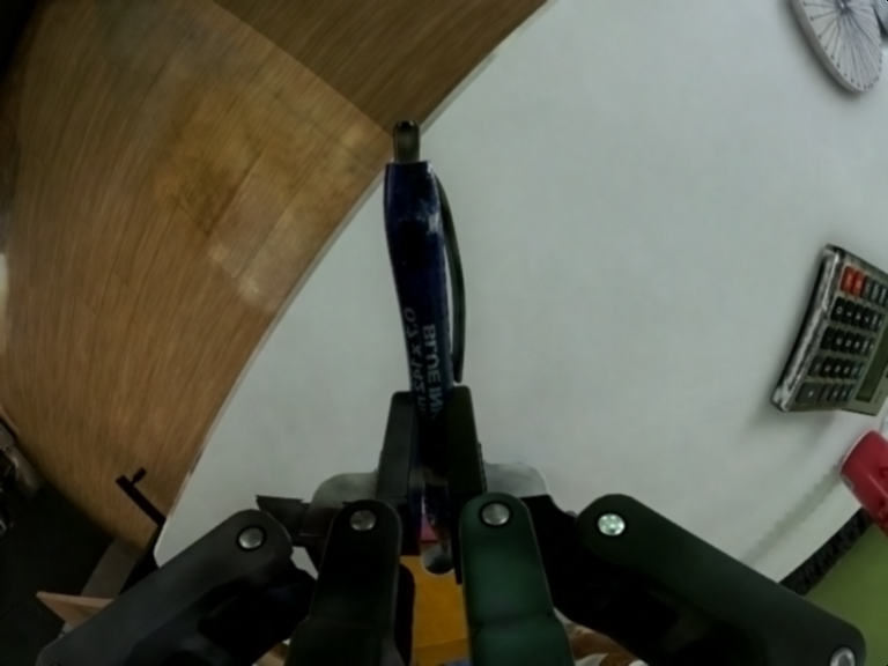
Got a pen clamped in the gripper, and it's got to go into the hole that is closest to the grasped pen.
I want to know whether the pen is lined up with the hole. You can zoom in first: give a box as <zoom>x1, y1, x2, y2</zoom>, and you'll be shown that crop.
<zoom>390, 490, 510, 610</zoom>
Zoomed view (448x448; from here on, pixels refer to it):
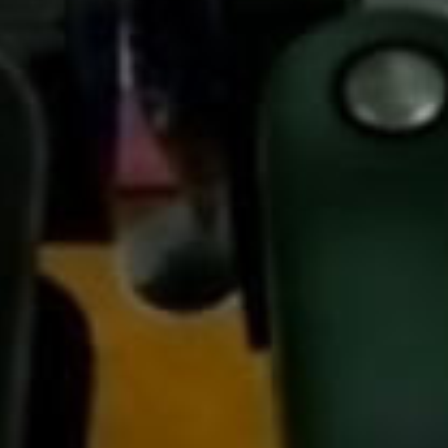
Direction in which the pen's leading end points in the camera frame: [0.05, 0.87, 0.49]
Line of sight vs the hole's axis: 31 degrees
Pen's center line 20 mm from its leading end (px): (203, 130)
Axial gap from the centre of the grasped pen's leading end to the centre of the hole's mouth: 5 mm
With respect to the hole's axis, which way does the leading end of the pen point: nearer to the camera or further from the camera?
Further
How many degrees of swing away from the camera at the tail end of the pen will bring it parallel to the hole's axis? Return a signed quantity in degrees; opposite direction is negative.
4
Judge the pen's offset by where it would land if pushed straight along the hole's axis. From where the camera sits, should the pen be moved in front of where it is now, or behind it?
in front
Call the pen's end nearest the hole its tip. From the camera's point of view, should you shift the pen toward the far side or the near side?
The near side
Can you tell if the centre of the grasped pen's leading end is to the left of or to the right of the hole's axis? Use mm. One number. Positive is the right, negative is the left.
3
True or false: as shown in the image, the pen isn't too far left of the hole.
True
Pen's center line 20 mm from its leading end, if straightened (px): (202, 118)
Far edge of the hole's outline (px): (180, 210)
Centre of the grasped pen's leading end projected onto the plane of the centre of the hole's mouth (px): (215, 246)
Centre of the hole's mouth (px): (185, 260)
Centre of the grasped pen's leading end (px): (212, 225)
